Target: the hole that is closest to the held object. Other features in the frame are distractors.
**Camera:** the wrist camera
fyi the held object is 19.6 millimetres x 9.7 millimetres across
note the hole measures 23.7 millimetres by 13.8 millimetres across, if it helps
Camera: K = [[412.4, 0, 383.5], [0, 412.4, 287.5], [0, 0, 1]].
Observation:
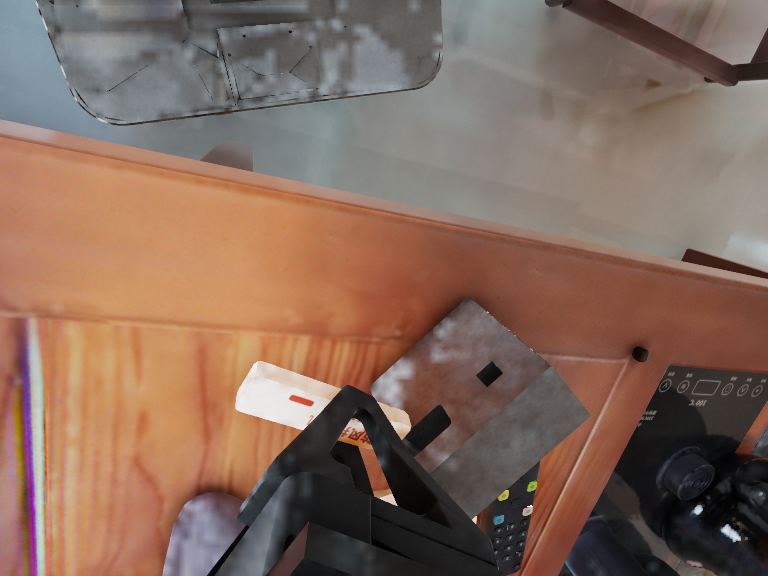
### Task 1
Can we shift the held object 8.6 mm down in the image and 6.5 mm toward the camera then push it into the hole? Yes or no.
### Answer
No. That move goes the wrong way. Swing the held object's tail end 17° up in the image and 8° toward the camera, pivoting on its leading end. Twist it 9° counterclockwise, as seen from its tail end. Shift the held object 8.6 mm up in the image and 6.5 mm toward the camera. Then guide it straight in.
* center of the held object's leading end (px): [399, 433]
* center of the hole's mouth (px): [426, 430]
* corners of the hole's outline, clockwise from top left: [402, 437], [440, 403], [452, 422], [412, 459]
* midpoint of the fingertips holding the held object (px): [348, 412]
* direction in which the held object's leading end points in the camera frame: [0.83, 0.40, 0.39]
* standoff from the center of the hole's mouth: 5.6 mm
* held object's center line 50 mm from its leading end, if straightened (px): [323, 374]
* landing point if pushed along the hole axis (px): [407, 439]
